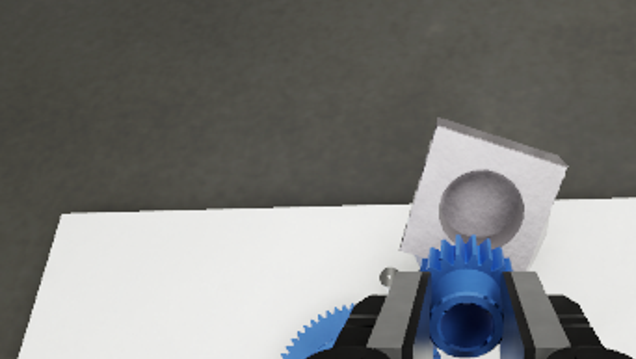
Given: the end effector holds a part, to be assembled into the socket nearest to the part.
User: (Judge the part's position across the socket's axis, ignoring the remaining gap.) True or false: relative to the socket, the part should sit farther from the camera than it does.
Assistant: False
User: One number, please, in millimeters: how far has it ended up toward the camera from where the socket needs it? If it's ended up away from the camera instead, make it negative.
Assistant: -7.0 mm
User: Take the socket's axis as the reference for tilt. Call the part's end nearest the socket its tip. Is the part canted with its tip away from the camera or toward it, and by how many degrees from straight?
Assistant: Tip toward the camera, 4°
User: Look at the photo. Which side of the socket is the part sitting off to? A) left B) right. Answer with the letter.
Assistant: A
